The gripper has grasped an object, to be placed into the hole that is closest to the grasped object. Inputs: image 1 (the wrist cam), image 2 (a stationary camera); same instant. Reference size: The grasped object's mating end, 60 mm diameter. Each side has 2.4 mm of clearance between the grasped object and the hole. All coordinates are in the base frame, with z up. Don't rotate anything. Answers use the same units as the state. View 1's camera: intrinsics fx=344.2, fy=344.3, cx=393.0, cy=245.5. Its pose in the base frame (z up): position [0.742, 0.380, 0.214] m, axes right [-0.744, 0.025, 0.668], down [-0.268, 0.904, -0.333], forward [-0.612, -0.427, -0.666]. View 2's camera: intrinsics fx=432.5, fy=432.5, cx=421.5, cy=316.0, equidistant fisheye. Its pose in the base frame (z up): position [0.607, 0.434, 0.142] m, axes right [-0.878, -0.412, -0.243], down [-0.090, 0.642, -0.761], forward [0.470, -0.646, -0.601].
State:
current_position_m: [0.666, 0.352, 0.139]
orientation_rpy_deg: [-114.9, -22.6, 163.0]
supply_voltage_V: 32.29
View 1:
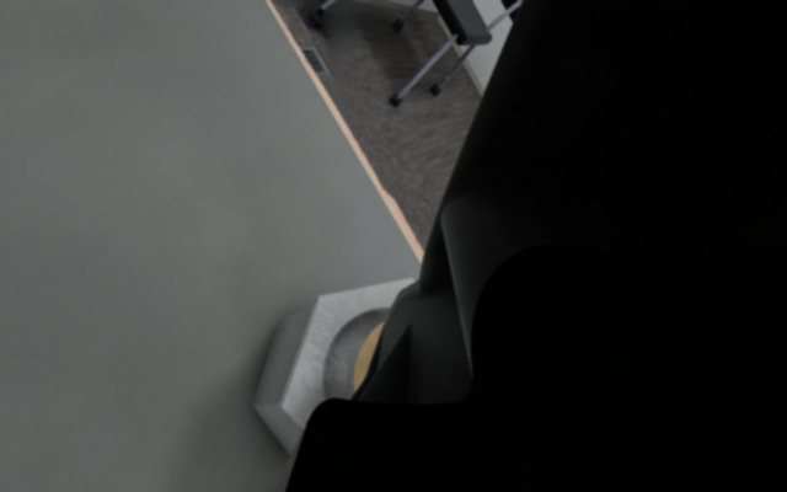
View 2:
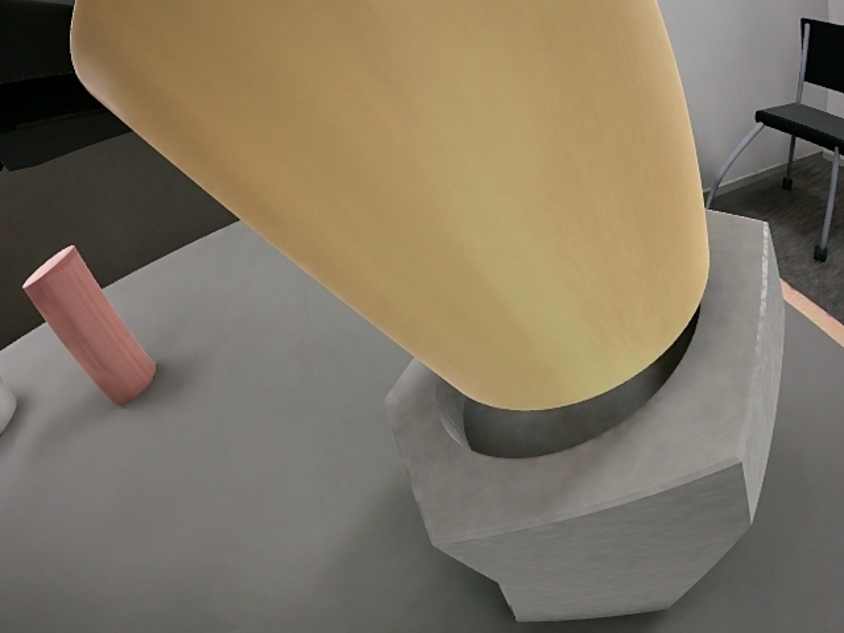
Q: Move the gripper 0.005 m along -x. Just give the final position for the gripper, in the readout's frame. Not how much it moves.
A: [0.661, 0.352, 0.139]
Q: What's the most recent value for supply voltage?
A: 32.29 V
